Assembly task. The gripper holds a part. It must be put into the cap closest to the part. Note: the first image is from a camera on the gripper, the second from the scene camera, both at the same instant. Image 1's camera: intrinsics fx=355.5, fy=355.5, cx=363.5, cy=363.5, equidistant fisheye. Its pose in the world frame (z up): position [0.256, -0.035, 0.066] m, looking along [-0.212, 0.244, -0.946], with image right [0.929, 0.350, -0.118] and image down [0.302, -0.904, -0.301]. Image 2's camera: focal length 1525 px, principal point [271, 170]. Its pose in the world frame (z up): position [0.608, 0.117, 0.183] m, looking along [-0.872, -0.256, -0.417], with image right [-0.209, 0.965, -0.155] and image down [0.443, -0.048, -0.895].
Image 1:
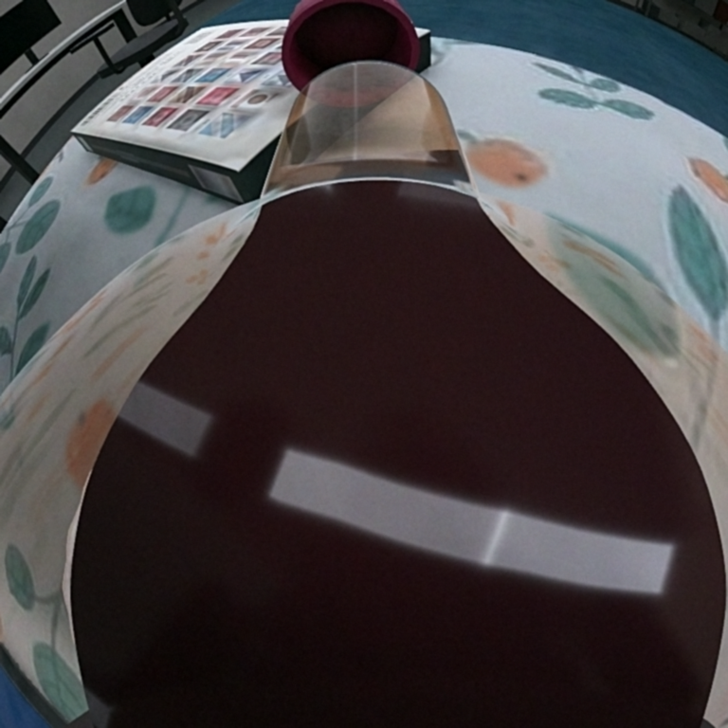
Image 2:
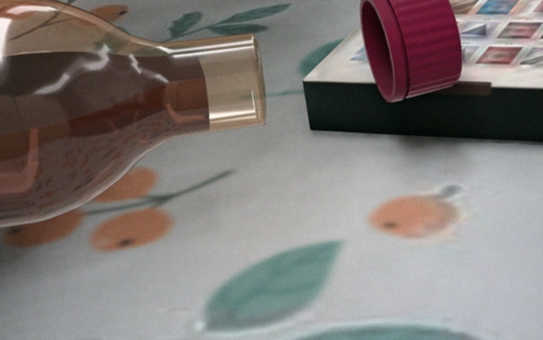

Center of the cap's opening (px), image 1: [351, 54]
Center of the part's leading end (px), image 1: [368, 133]
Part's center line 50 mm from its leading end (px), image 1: [382, 493]
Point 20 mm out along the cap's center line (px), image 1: [358, 92]
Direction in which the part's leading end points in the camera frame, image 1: [-0.01, -0.92, 0.39]
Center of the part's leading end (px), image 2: [259, 78]
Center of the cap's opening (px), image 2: [377, 48]
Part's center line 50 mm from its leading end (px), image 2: [75, 102]
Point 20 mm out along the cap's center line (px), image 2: [308, 66]
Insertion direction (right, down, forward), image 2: [0.96, -0.25, 0.15]
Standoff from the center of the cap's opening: 34.2 mm
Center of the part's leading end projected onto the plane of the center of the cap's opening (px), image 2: [378, 48]
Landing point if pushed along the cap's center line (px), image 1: [352, 53]
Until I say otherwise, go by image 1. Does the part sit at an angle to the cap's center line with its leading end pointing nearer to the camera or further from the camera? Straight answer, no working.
Further
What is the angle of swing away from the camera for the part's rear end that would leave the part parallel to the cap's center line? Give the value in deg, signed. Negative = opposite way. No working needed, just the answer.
6
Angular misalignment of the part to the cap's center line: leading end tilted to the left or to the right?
Right
